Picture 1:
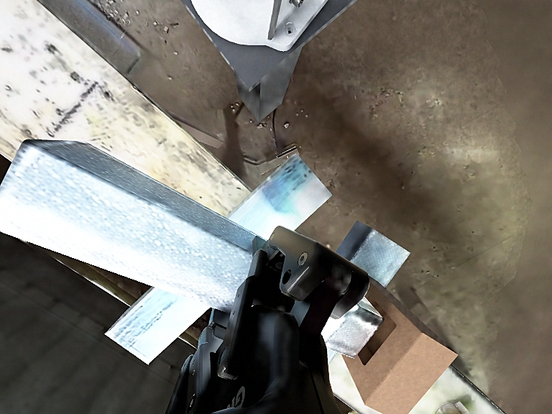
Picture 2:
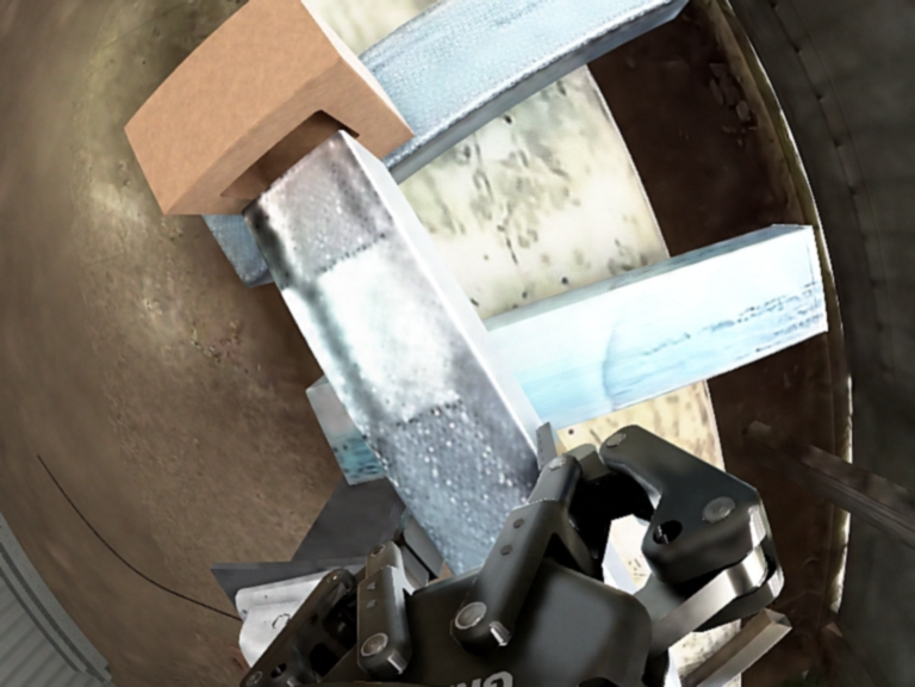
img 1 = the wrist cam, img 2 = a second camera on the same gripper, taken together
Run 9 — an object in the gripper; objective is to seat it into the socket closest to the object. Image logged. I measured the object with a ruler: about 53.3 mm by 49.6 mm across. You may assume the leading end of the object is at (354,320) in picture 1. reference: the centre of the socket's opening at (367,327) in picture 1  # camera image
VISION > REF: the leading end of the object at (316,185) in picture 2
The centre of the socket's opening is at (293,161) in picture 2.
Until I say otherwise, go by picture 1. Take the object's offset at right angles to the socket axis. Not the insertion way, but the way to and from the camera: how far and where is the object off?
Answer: 4.5 mm too far from the camera

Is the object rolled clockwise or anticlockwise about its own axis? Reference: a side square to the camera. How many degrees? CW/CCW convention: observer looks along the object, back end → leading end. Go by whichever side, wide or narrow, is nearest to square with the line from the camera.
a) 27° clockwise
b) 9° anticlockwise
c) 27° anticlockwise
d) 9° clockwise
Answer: a

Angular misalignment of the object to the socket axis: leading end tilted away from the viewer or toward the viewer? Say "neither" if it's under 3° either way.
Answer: away

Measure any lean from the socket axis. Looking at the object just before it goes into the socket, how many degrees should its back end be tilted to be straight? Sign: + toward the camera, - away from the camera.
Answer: -9°

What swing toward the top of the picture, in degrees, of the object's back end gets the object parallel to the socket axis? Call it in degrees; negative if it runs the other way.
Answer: 4

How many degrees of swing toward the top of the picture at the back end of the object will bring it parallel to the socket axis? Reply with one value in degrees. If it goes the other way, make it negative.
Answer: 4

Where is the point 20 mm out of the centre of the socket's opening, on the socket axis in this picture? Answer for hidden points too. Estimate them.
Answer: (353,319)

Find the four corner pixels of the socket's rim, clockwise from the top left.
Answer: (369,294), (397,325), (364,366), (343,328)

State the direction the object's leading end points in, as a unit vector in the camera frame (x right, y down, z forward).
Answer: [0.80, 0.50, 0.35]

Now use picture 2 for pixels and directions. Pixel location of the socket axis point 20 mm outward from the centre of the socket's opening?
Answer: (316,197)

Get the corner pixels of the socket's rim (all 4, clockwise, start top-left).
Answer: (217,196), (319,108), (360,135), (275,201)

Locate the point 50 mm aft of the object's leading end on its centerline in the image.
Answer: (371,281)

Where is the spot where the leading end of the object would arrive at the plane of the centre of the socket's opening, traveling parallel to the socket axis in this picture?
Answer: (300,160)

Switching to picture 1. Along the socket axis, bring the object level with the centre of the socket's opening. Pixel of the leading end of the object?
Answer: (364,325)

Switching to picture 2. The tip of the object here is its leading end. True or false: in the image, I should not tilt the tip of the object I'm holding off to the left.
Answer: False

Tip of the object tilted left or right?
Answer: Right
